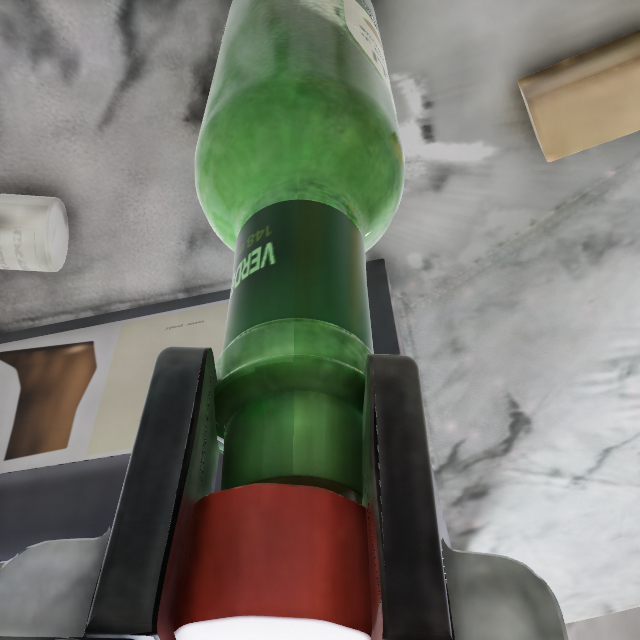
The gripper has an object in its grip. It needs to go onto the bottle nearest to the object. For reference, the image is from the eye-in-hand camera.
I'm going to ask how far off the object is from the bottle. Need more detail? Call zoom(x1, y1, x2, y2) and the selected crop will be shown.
zoom(70, 340, 370, 640)
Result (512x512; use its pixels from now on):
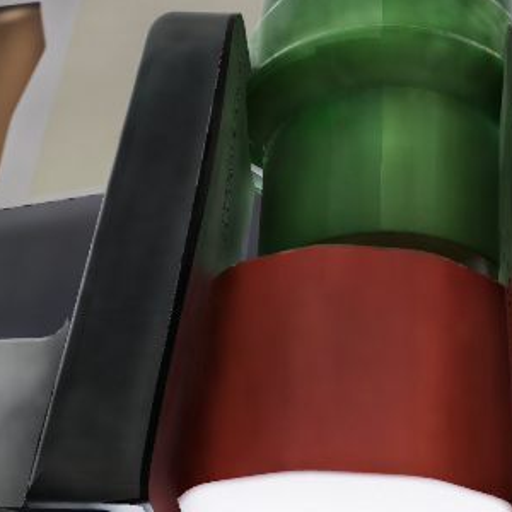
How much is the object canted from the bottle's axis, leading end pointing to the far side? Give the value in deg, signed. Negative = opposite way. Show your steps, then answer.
Leading end at (359, 313)
10 mm back along its center line: (351, 454)
If it were straight, that would be at (354, 449)
The difference has a component of 5.9 px to the far side
At about 6.05 px/mm, that's 5.9 / 6.05 = 1.0 mm
Its tail end leans asin(1.0 / 10) = 6° that way, so its leading end points to the near side
Answer: -6
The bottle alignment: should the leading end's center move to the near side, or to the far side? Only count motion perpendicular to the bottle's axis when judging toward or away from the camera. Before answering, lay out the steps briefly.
Leading end at (359, 313), bottle at (385, 303)
Gap along the axis ≈ 2.4 mm
Pushed straight on, it lands at (360, 283)
Its miss has a component of 20.1 px to the near side
Scale that way ≈ 6.66 px/mm
Offset = 20.1 / 6.66 = 3.0 mm
Answer: Far side
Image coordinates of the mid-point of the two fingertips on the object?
(372, 81)
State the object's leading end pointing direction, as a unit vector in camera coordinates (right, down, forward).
[0.01, -0.76, 0.65]
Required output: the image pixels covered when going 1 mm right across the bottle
12.9
